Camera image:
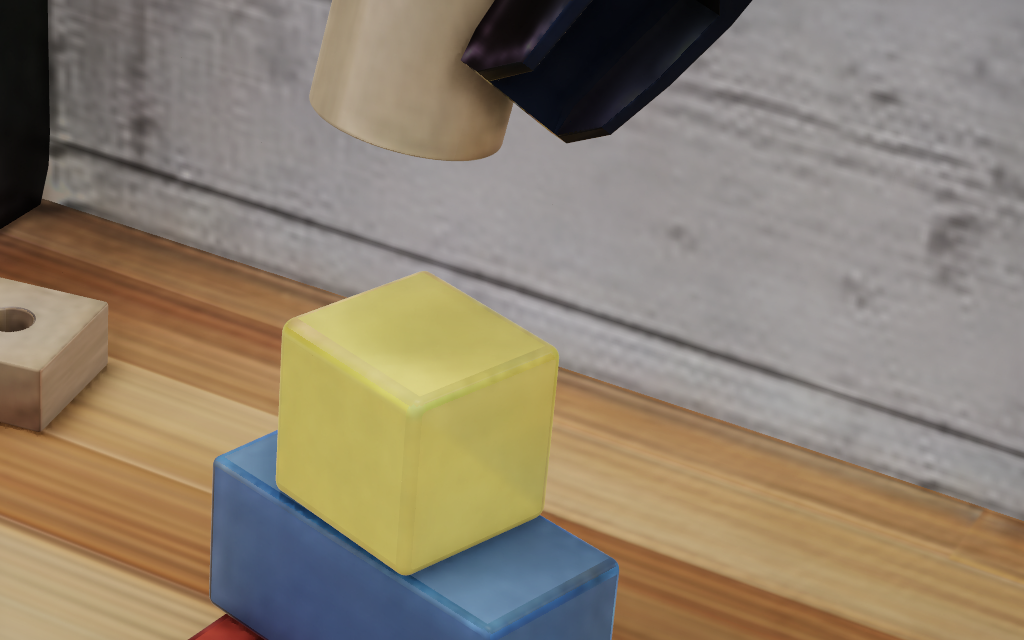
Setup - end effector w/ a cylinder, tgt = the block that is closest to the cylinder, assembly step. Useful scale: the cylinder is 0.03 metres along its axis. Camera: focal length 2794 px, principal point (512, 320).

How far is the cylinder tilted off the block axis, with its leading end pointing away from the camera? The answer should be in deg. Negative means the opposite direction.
-6

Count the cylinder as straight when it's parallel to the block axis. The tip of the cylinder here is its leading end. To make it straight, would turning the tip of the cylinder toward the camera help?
No

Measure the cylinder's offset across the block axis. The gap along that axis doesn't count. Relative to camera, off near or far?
Far

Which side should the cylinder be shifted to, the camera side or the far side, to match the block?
The camera side, 7 mm.
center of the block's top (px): (421, 332)
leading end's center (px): (405, 121)
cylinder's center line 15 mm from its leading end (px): (430, 23)
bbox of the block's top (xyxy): [279, 264, 563, 406]
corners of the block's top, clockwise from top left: (279, 318), (426, 264), (563, 346), (415, 406)
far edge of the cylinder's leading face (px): (406, 89)
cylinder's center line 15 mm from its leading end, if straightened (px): (411, 24)
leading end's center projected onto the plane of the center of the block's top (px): (393, 308)
